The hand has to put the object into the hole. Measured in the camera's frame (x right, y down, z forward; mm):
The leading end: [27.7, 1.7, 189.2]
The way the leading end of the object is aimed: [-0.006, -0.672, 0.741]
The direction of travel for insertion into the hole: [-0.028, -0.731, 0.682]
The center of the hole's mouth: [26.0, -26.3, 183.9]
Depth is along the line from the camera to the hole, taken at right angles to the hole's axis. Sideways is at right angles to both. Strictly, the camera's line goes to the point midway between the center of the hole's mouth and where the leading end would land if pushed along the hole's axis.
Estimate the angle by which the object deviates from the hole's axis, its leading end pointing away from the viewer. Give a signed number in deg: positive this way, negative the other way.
5.0
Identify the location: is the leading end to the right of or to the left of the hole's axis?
Left
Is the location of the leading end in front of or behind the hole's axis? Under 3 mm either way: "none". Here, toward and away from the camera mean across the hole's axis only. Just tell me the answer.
Behind
